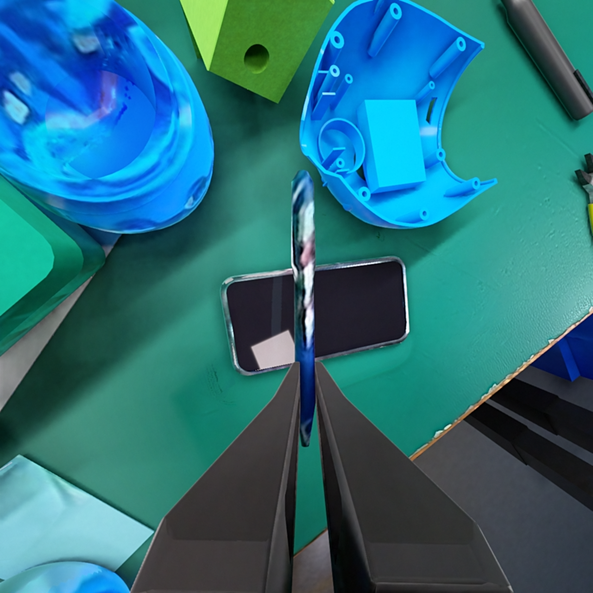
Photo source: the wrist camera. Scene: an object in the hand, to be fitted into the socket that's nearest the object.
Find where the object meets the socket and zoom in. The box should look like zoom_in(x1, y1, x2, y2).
zoom_in(110, 0, 470, 360)
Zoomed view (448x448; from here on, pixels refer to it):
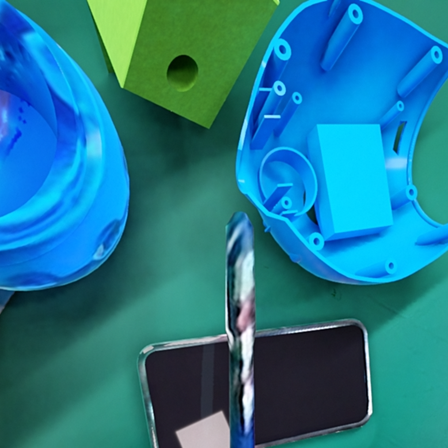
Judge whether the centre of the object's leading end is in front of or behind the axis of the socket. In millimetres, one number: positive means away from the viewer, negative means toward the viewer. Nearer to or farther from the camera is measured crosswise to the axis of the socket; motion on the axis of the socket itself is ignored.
-2.5
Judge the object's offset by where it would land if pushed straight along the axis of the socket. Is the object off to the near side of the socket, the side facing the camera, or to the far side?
near
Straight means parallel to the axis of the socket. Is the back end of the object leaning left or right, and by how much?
Left, 20°
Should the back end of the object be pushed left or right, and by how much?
Right, 20°
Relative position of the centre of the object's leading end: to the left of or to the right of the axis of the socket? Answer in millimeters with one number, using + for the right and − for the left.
-0.2
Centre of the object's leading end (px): [239, 214]
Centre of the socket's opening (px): [182, 74]
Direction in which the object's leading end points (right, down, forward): [-0.01, -1.00, 0.04]
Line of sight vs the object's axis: 58°
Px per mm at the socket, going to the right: 2.3
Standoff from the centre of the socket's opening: 74.4 mm
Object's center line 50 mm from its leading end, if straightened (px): [282, 319]
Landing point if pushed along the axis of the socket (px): [179, 68]
